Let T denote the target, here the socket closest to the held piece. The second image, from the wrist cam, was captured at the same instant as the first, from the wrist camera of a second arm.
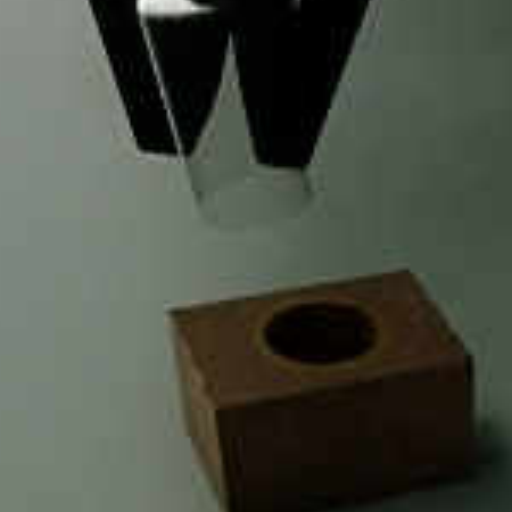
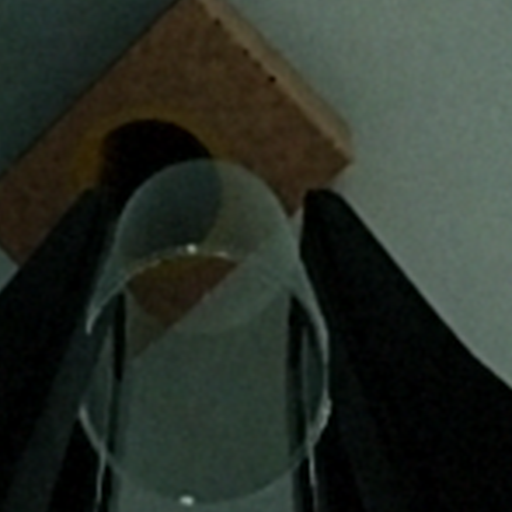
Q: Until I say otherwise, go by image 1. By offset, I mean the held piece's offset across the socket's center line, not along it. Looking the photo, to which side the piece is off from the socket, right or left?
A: Left
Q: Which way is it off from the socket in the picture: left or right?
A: Left
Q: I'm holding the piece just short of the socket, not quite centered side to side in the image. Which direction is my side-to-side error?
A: Leftward.
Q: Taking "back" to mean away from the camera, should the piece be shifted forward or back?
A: forward
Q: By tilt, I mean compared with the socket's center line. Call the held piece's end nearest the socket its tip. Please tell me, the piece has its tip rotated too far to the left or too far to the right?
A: Too far to the right.
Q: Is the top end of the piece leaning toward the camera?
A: No
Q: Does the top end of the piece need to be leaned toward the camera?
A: Yes
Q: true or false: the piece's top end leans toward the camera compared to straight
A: false
